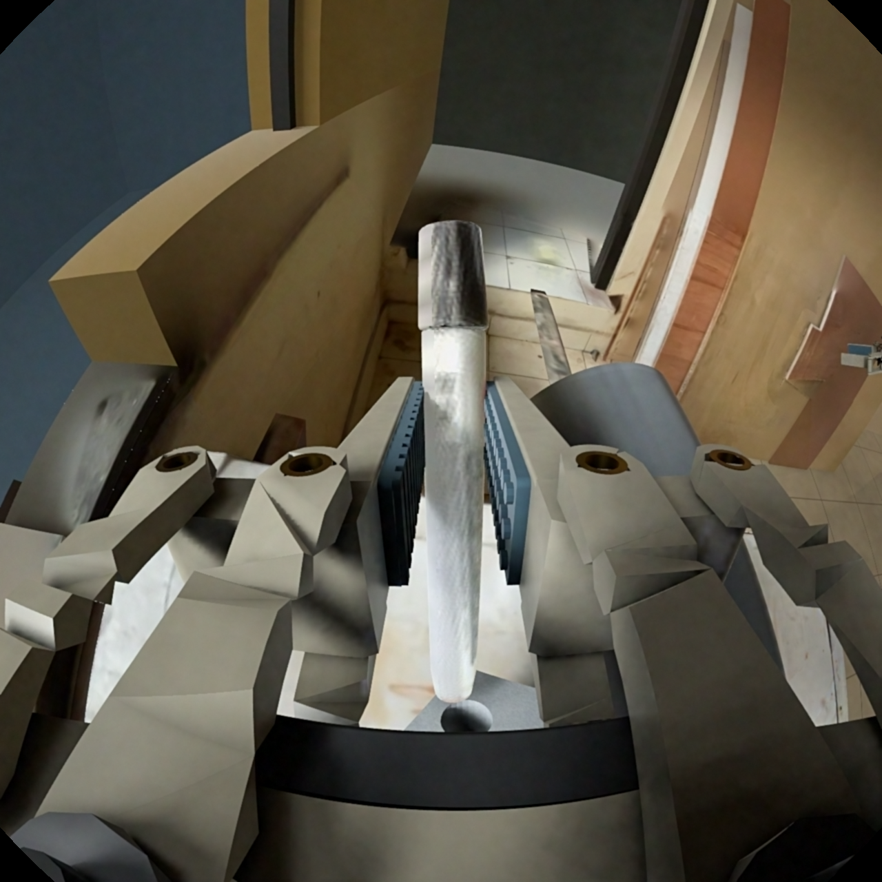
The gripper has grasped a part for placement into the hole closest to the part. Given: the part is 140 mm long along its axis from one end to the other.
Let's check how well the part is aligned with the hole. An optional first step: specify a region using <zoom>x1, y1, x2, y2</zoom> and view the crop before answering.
<zoom>320, 600, 540, 820</zoom>
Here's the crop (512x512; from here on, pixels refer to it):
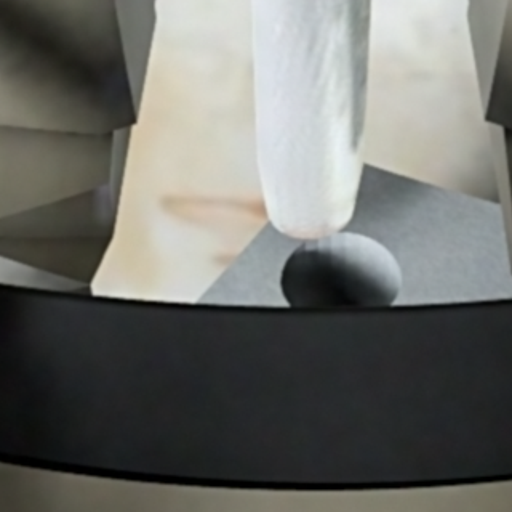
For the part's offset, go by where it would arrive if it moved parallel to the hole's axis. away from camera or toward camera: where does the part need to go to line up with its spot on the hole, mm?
toward camera, 7 mm
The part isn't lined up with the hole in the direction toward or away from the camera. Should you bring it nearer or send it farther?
Nearer
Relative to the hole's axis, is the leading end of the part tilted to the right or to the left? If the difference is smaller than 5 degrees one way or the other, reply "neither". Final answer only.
neither
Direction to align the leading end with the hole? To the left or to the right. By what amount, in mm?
right, 4 mm
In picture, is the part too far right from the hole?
No
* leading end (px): (308, 211)
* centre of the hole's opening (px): (339, 276)
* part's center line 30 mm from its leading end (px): (309, 60)
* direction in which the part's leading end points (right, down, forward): [0.01, 0.98, 0.21]
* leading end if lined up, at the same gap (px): (339, 244)
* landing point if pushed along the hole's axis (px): (309, 243)
